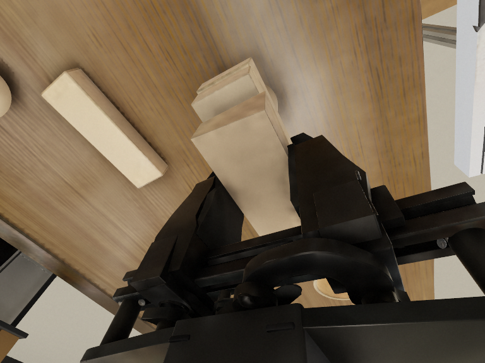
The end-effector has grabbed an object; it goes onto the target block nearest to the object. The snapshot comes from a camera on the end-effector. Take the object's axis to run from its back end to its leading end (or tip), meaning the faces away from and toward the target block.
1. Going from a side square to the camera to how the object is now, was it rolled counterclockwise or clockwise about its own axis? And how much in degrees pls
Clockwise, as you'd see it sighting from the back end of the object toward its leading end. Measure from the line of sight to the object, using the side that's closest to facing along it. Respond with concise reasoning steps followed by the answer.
Across its leading end, its midline runs from [237, 179] to [296, 157]
Square to the camera, that would run from [233, 167] to [298, 170]
So it's rolled about 28° counterclockwise
=> counterclockwise, 28°
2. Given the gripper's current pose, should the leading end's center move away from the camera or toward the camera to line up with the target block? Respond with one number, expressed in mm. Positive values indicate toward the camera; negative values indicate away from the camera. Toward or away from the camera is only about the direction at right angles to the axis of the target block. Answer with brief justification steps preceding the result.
Leading end at [265, 169], target block at [251, 145]
Gap along the axis ≈ 15.6 mm
Pushed straight on, it lands at [266, 151]
Its miss has a component of 4.0 px away from the camera
Scale that way ≈ 1.81 px/mm
Offset = 4.0 / 1.81 = 2.2 mm
=> 2.2
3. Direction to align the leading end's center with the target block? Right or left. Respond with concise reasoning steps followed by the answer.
Leading end at [265, 169], target block at [251, 145]
Gap along the axis ≈ 15.6 mm
Pushed straight on, it lands at [266, 151]
Its miss has a component of 15.9 px right
Scale that way ≈ 2.05 px/mm
Offset = 15.9 / 2.05 = 7.8 mm
=> left
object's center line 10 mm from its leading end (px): [264, 182]
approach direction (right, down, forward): [0.11, -0.59, 0.80]
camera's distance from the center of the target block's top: 11.8 cm
